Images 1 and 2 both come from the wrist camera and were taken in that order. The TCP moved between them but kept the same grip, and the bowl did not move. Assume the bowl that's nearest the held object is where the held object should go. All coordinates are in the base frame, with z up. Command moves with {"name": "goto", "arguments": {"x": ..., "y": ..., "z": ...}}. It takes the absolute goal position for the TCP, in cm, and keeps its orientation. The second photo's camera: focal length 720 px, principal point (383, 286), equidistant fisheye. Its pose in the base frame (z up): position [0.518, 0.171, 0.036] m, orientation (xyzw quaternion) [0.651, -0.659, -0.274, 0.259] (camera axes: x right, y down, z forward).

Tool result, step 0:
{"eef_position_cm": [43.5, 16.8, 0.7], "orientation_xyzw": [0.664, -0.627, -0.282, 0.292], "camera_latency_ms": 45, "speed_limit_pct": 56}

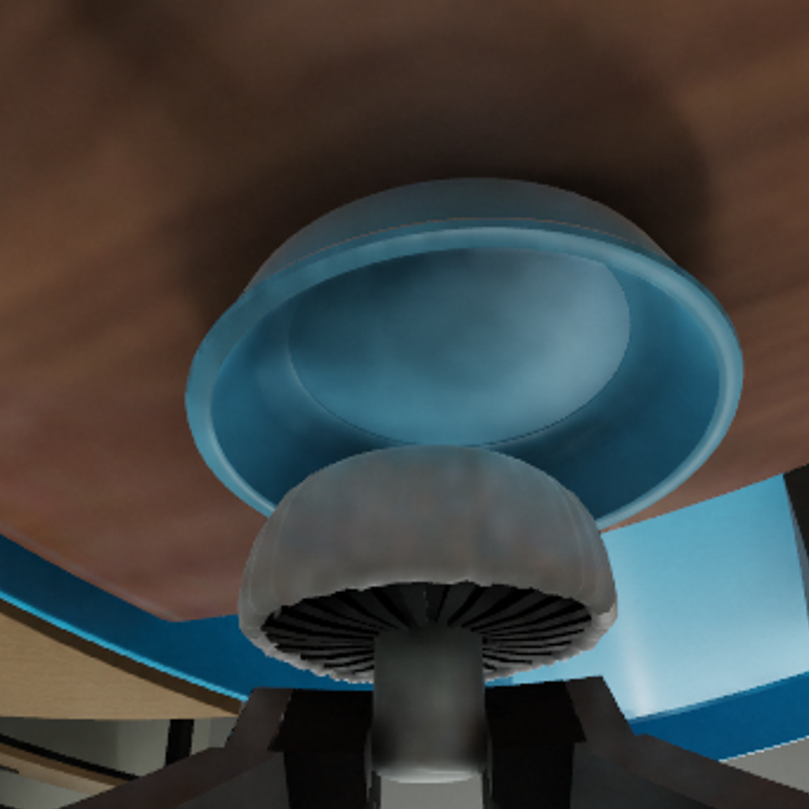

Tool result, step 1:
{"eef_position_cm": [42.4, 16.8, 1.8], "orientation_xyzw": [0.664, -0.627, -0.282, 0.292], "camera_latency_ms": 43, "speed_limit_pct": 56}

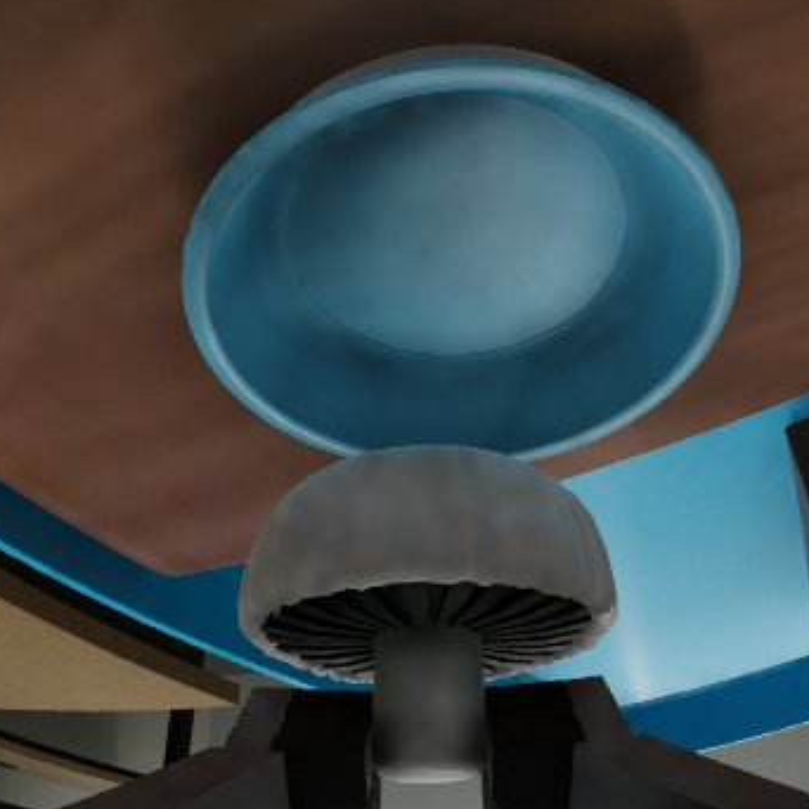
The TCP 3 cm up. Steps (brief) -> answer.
Now at [42.4, 16.8, 1.8]
Move by [0.0, 0.0, 3.0]
x: 42.4 + 0.0 = 42.4
y: 16.8 + 0.0 = 16.8
z: 1.8 + 3.0 = 4.8
Final answer: {"name": "goto", "arguments": {"x": 42.4, "y": 16.8, "z": 4.8}}
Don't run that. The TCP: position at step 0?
[43.5, 16.8, 0.7]
